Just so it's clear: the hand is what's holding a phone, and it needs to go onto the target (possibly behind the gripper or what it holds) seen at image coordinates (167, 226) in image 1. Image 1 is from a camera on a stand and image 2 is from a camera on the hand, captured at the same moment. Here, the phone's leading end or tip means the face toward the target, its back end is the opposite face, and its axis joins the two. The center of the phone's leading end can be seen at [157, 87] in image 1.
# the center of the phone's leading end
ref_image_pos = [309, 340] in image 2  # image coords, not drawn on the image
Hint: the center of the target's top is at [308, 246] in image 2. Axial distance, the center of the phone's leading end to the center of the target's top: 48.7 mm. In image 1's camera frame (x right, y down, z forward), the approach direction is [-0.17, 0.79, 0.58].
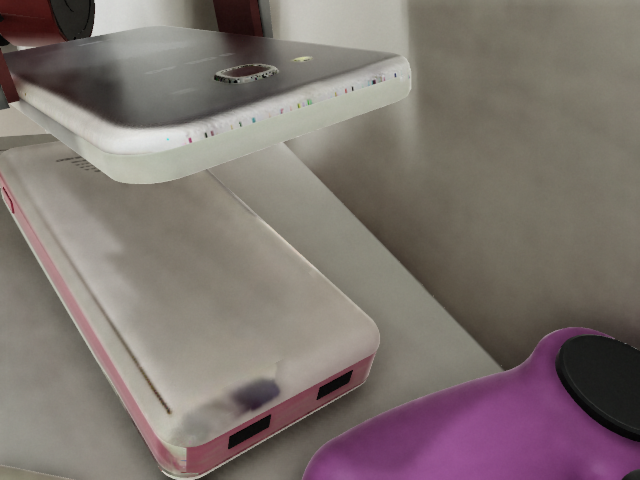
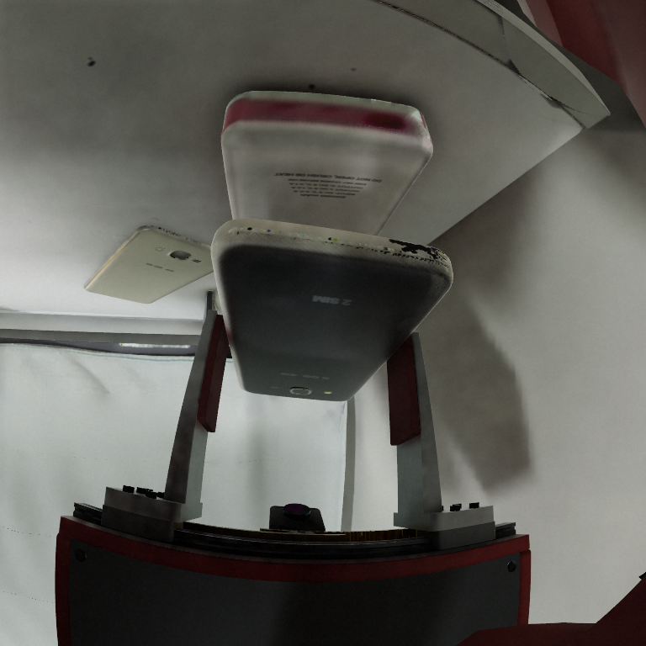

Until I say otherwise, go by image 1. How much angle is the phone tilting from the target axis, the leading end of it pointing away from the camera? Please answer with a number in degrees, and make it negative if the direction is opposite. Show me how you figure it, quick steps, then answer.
If it were straight, the phone would be seen about 68° from end-on
It's seen about 78° from end-on
Its back end leans 78 - 68 = 10° further from the camera, so its leading end points nearer to the camera
Final answer: -10
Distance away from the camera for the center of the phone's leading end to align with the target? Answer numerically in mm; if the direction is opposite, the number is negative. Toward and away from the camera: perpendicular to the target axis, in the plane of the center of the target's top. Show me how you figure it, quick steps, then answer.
Image 1: leading end at [157, 87], target at [167, 226]
Image 2: leading end at [309, 340], target at [308, 246]
Let g be the gap along the axis, d the offset away from image 1's camera, and s the offset to the right in image 1
s ≈ -2.7 mm
In image 1 it looks 40.6 mm out along the axis: 0.81 g + 0.59 d + 0.01 s = 40.6
In image 2 it looks 42.2 mm out along the axis: 0.9 g - 0.37 d + 0.24 s = 42.2
Solving: g = 48.5 mm, d = 2.2 mm
Final answer: -2.2
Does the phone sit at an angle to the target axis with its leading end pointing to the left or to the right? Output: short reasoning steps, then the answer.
Leading end at [157, 87]
10 mm back along its center line: [148, 51]
If it were straight, that would be at [156, 53]
The difference has a component of 8.6 px to the left
At about 3.73 px/mm, that's 8.6 / 3.73 = 2.3 mm
Its back end leans asin(2.3 / 10) = 13° that way, so its leading end points to the right
Final answer: Right
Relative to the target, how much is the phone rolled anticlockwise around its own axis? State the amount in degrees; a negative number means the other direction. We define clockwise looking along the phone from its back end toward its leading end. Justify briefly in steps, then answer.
Across its leading end, its midline runs from [27, 120] to [259, 61]
Matched to the target, that would run from [27, 120] to [259, 61]
So it's rolled about 0°
Final answer: 0
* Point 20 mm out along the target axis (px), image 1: [167, 176]
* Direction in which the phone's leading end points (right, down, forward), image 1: [0.10, 0.86, 0.50]
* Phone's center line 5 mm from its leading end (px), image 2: [309, 350]
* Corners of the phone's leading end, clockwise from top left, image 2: [212, 212], [461, 251], [349, 391], [241, 380]
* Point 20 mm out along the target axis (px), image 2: [309, 283]
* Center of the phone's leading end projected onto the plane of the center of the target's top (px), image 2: [305, 243]
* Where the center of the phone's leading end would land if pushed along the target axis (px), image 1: [159, 222]
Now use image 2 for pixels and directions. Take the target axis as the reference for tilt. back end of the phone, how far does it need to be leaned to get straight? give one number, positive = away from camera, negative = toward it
+15°
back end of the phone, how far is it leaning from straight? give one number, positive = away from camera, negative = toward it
-15°
